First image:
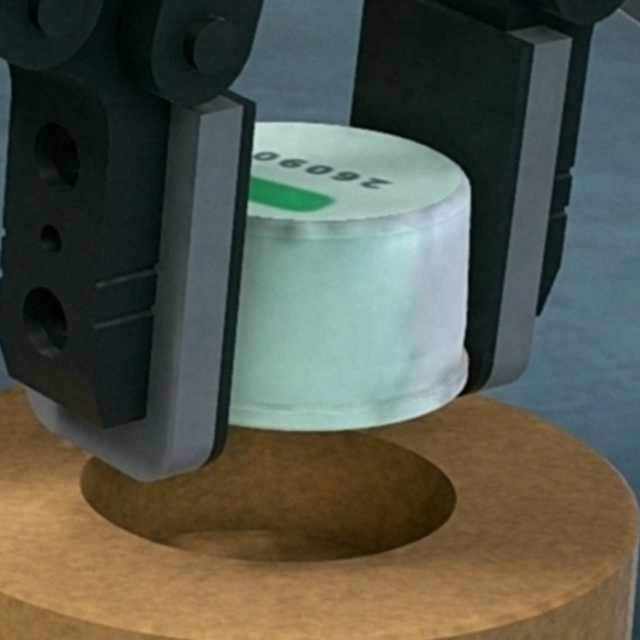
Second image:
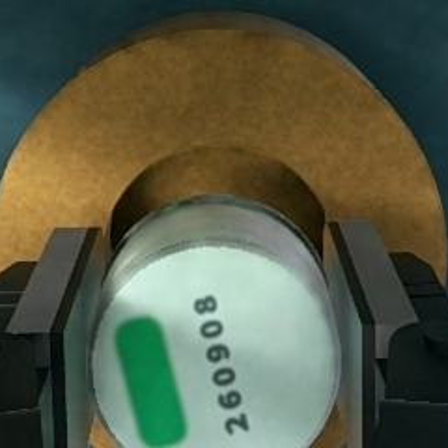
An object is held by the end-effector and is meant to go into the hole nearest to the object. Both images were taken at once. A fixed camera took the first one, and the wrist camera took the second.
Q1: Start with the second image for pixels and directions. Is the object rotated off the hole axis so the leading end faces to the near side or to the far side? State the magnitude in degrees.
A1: far side, 1 deg

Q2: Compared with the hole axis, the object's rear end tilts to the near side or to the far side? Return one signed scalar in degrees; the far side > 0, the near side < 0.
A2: -1

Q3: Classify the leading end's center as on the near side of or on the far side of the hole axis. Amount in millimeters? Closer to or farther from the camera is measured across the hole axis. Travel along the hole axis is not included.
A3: far side, 3 mm

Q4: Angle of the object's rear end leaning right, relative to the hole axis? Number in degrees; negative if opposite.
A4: 0
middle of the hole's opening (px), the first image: [268, 487]
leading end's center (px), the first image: [291, 370]
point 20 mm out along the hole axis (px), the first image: [278, 294]
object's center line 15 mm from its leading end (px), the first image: [298, 221]
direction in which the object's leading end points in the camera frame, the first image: [-0.05, 0.94, 0.33]
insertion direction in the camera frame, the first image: [-0.05, 0.94, 0.34]
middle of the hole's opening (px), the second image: [218, 259]
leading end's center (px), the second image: [214, 308]
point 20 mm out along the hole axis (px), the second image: [217, 306]
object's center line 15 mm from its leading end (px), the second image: [214, 350]
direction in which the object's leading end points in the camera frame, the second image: [-0.01, -0.04, 1.00]
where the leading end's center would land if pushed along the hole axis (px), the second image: [215, 276]
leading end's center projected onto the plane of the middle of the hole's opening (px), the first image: [284, 498]

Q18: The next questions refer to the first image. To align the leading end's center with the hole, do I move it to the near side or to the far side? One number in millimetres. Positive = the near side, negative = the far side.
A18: -2
